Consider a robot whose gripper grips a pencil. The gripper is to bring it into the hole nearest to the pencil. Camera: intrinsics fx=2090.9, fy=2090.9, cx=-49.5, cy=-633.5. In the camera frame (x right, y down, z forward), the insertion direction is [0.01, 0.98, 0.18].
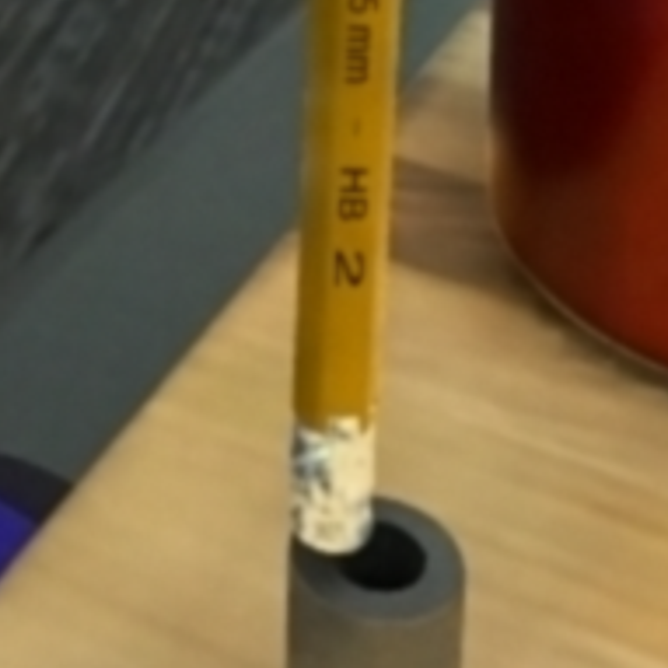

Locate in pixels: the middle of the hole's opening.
[376, 555]
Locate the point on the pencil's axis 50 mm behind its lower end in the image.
[353, 36]
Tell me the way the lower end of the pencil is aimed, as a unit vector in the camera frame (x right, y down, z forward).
[0.00, 0.98, 0.20]
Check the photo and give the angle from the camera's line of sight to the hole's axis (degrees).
50.9°
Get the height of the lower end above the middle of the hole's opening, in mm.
4 mm
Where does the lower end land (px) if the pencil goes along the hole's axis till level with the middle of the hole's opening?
[329, 560]
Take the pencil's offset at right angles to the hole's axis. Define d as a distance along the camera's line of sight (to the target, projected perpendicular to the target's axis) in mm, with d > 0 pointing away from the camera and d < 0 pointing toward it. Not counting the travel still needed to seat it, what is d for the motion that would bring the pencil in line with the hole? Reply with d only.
2
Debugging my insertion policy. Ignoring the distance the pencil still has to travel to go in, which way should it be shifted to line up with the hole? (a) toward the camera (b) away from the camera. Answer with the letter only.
b
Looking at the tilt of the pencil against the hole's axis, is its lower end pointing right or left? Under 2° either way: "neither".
neither
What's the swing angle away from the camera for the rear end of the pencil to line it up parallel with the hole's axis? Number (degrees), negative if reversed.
1.3
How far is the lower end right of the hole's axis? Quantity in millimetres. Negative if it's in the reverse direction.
-4
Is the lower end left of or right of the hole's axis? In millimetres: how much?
left, 4 mm
